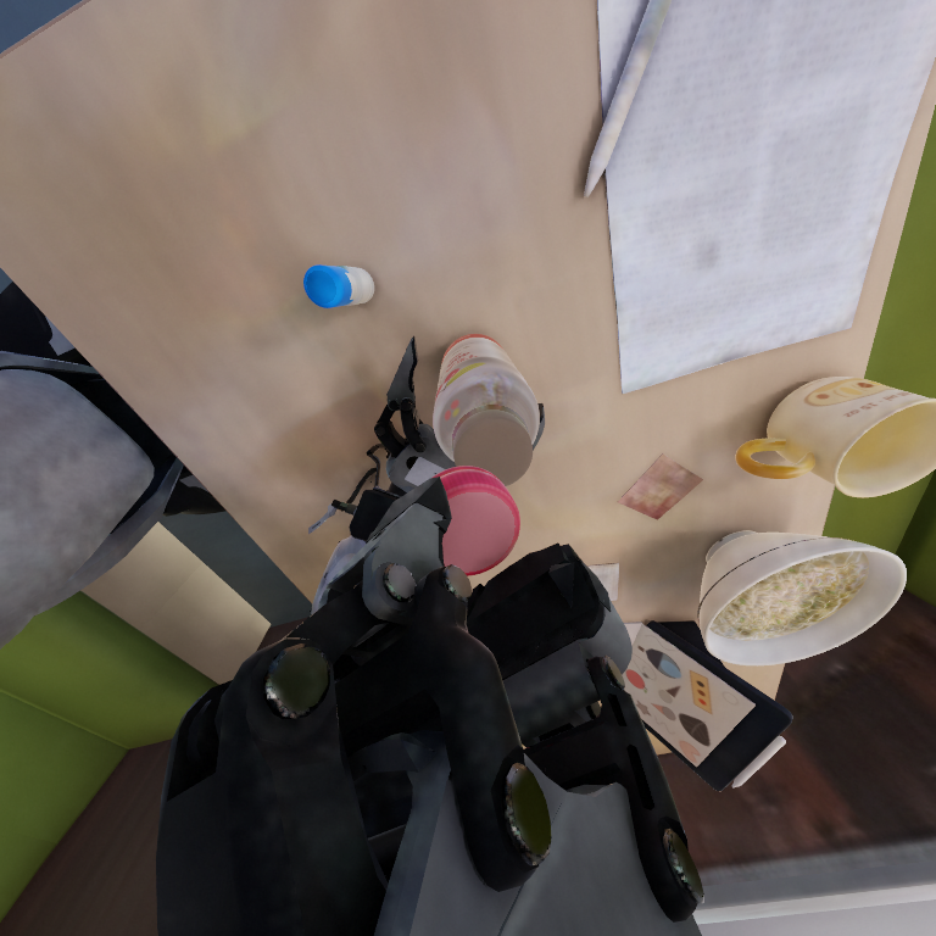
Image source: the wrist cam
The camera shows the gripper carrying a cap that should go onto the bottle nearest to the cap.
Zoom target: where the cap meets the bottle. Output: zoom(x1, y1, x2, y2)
zoom(330, 360, 570, 600)
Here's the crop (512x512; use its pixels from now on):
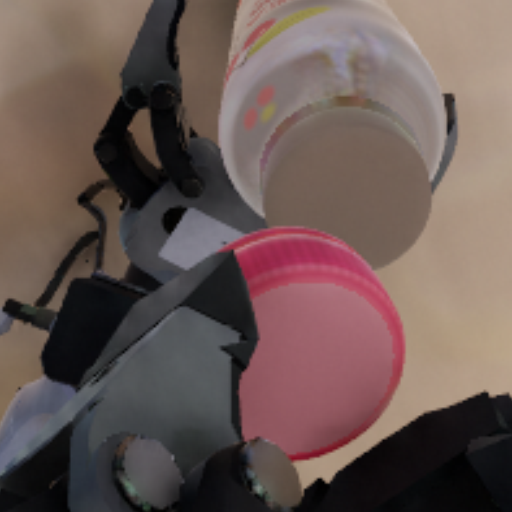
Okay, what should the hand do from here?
Swing the cap's tail end 12° left and 9° away from the camera, pivoting on its leading end. Shift the cap 17 mm right and 11 mm toward the camera. Then guide it straight on.
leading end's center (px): [281, 325]
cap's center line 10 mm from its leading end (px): [292, 350]
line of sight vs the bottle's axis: 29°
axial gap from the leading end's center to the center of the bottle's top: 26 mm
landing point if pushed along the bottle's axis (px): [279, 254]
